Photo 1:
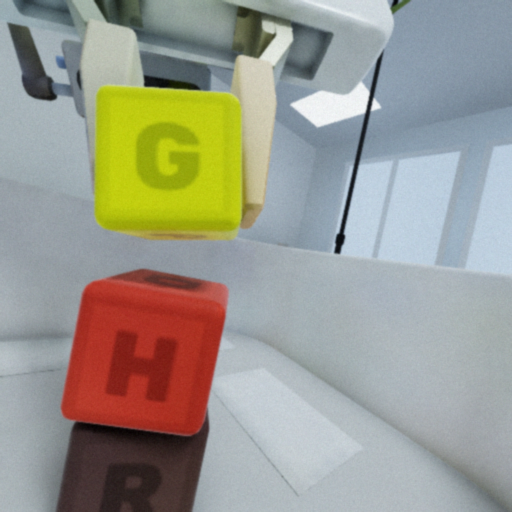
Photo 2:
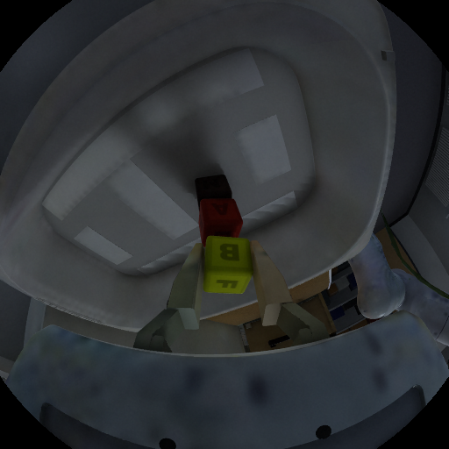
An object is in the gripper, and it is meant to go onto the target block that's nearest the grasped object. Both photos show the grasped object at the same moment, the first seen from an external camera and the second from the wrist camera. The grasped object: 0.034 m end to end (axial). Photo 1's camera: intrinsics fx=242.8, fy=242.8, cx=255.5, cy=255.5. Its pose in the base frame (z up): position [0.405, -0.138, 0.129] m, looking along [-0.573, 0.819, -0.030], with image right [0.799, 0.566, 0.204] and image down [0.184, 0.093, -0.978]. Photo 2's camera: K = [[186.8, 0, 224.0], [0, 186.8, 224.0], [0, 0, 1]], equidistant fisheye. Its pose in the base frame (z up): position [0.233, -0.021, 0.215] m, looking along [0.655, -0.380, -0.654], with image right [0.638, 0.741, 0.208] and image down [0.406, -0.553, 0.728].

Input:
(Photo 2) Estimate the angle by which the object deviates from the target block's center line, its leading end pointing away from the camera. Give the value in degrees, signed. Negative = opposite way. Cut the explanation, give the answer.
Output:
7

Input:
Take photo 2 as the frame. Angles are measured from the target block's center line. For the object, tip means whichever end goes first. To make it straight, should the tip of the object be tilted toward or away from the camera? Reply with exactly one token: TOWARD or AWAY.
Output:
TOWARD

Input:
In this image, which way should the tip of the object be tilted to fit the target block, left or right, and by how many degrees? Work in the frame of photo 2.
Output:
Left, 10 degrees

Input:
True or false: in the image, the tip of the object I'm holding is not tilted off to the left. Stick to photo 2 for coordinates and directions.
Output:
True

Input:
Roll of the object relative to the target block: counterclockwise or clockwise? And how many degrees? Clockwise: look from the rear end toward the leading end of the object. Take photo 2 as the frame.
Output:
Counterclockwise, 1 deg

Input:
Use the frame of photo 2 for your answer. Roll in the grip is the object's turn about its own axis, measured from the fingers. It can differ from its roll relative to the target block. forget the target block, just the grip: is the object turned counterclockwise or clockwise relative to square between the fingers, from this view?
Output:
clockwise

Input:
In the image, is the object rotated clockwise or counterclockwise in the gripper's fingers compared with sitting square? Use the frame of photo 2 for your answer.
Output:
clockwise

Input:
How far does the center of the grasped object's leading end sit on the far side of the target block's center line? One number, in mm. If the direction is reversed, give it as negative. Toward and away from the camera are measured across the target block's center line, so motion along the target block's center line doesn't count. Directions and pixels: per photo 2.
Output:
0
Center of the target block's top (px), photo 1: [173, 282]
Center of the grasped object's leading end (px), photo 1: [182, 236]
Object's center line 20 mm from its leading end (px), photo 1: [182, 170]
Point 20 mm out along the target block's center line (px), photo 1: [186, 216]
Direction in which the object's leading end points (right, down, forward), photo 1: [0.00, 1.00, -0.01]
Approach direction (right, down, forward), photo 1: [-0.20, 0.98, 0.03]
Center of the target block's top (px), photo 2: [222, 236]
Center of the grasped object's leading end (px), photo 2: [225, 249]
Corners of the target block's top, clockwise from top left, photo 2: [206, 224], [243, 223], [236, 245], [203, 248]
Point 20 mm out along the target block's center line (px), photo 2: [227, 254]
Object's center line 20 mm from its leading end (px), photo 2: [226, 268]
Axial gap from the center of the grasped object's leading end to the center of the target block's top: 14 mm
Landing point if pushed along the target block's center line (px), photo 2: [222, 236]
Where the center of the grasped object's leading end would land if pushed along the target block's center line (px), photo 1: [173, 281]
